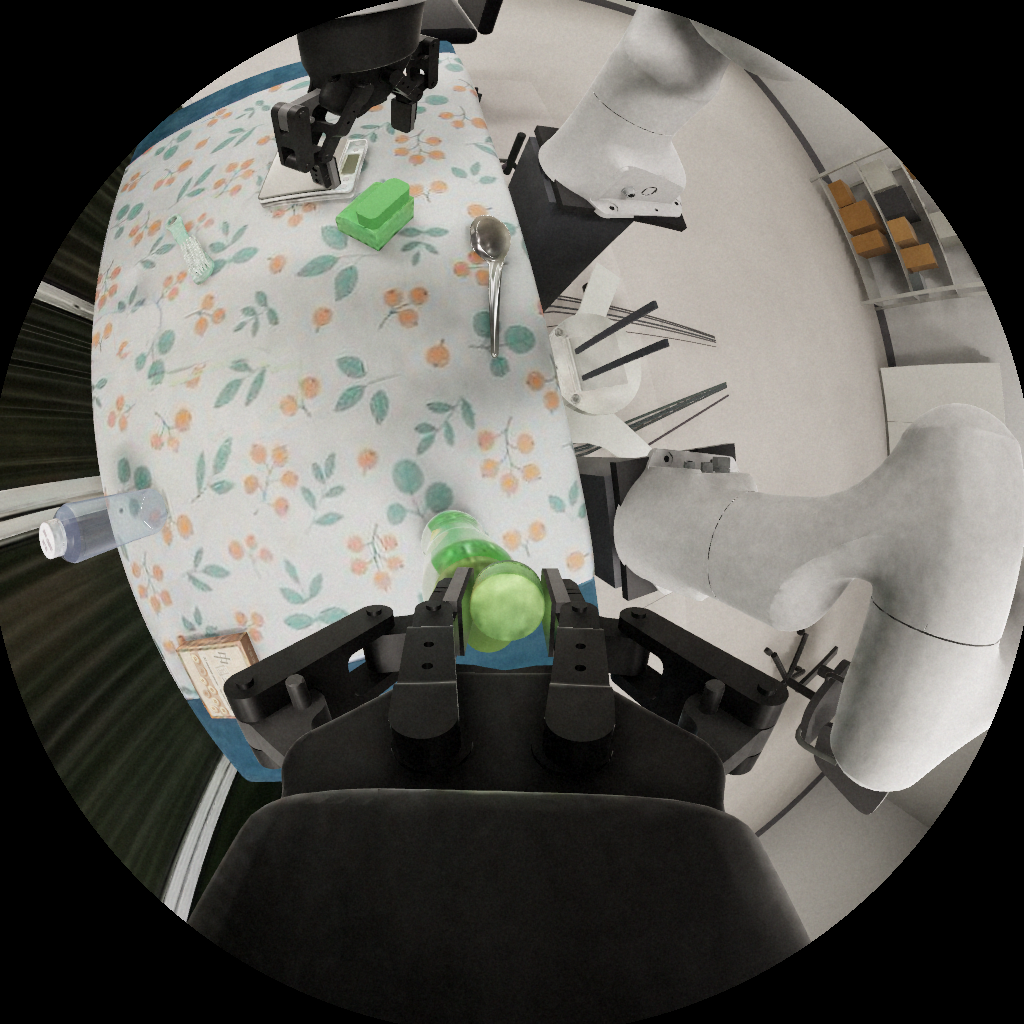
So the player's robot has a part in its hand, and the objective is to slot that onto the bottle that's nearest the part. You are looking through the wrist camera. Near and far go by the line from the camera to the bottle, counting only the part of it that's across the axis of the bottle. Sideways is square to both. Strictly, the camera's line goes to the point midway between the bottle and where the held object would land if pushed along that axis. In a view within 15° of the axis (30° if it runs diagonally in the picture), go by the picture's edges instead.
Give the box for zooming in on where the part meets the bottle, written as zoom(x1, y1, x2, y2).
zoom(400, 500, 640, 740)
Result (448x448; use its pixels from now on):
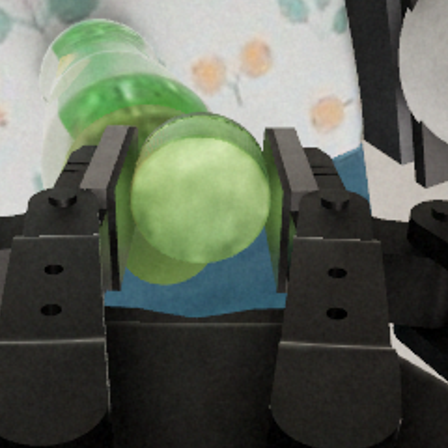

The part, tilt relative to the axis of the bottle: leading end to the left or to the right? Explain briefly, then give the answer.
Leading end at [201, 174]
10 mm back along its center line: [200, 190]
If it were straight, that would be at [211, 190]
The difference has a component of 10.4 px to the left
At about 4.59 px/mm, that's 10.4 / 4.59 = 2.3 mm
Its rear end leans asin(2.3 / 10) = 13° that way, so its leading end points to the right
=> right

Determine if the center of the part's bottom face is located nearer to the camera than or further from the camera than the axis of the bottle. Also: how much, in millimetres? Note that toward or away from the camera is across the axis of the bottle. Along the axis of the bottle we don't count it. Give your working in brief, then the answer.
Leading end at [201, 174], bottle at [168, 242]
Gap along the axis ≈ 9.9 mm
Pushed straight on, it lands at [191, 159]
Its miss has a component of 63.4 px nearer to the camera
Scale that way ≈ 3.57 px/mm
Offset = 63.4 / 3.57 = 17.8 mm
=> nearer, 17.8 mm

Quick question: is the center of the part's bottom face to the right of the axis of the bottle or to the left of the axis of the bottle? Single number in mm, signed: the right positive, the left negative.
14.6

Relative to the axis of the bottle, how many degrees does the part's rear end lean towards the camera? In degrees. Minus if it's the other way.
6

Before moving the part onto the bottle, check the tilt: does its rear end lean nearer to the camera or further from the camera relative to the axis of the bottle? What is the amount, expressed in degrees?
nearer, 6°
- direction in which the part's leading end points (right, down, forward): [0.01, -0.15, 0.99]
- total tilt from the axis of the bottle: 14°
